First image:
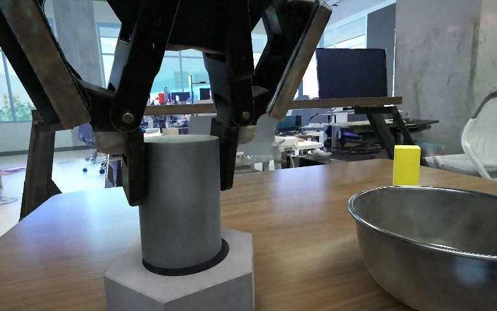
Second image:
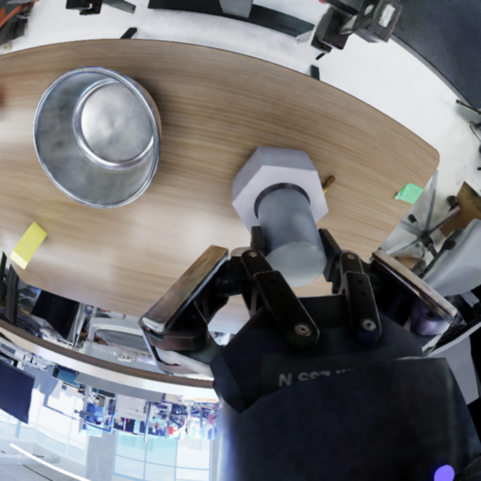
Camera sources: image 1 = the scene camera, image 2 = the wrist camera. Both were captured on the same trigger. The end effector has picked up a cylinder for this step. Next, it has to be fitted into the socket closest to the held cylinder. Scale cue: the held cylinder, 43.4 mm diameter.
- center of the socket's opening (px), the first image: [187, 251]
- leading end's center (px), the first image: [183, 247]
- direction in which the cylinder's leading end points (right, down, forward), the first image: [0.01, 0.99, 0.16]
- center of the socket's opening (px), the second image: [282, 207]
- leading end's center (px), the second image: [283, 210]
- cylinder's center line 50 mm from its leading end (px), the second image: [291, 254]
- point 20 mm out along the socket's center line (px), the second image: [285, 222]
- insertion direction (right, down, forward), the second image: [0.00, -0.69, 0.72]
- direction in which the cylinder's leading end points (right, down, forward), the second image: [0.03, -0.68, 0.73]
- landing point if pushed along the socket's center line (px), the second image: [283, 209]
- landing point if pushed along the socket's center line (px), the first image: [183, 250]
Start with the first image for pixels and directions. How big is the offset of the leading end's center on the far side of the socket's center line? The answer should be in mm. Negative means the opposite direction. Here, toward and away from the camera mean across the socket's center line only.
+2
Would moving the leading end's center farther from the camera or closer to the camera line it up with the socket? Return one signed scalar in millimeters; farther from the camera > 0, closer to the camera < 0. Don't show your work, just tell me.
-2
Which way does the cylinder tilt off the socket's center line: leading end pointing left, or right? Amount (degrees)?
left, 2 deg
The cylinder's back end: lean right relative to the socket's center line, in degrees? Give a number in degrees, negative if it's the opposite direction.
+2
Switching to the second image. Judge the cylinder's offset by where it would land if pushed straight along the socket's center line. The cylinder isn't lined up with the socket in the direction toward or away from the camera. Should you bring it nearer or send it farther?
Nearer
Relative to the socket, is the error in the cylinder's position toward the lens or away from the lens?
Away from the lens
